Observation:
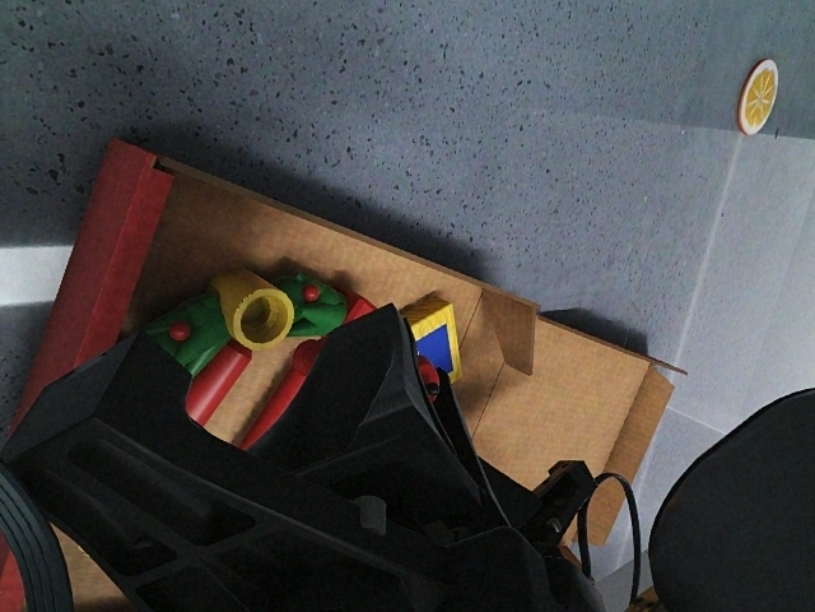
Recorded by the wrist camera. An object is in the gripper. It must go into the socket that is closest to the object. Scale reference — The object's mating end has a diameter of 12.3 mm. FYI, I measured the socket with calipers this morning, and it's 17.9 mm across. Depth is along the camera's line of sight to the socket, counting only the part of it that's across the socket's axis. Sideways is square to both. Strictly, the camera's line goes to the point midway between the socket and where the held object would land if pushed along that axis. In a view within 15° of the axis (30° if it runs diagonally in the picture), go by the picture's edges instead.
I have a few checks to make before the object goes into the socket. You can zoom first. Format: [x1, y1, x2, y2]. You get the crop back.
[210, 240, 370, 400]
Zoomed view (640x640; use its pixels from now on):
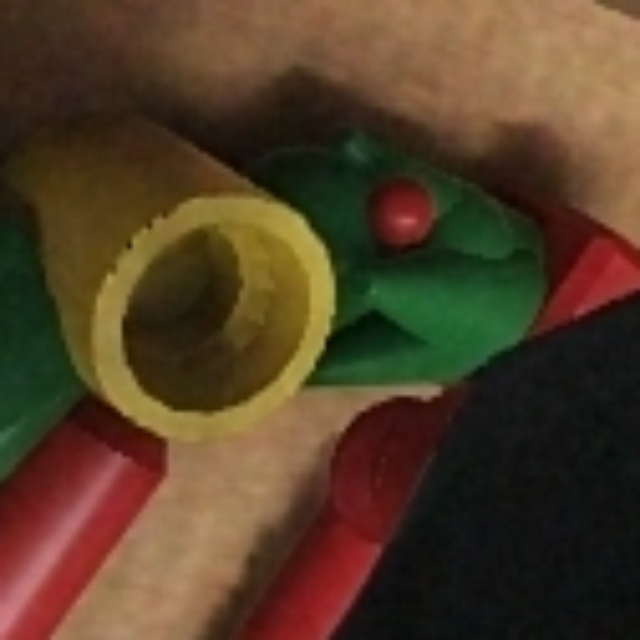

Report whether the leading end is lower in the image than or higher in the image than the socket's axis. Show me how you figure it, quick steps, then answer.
Leading end at (386, 468), socket at (218, 318)
Gap along the axis ≈ 32.2 mm
Pushed straight in, it lands at (209, 335)
Its miss has a component of 19.2 px toward the bottom of the picture
Scale that way ≈ 11.11 px/mm
Offset = 19.2 / 11.11 = 1.7 mm
=> lower

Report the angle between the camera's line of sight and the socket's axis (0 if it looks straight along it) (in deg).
33 deg

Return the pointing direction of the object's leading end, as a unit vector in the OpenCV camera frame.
[-0.70, -0.09, 0.71]
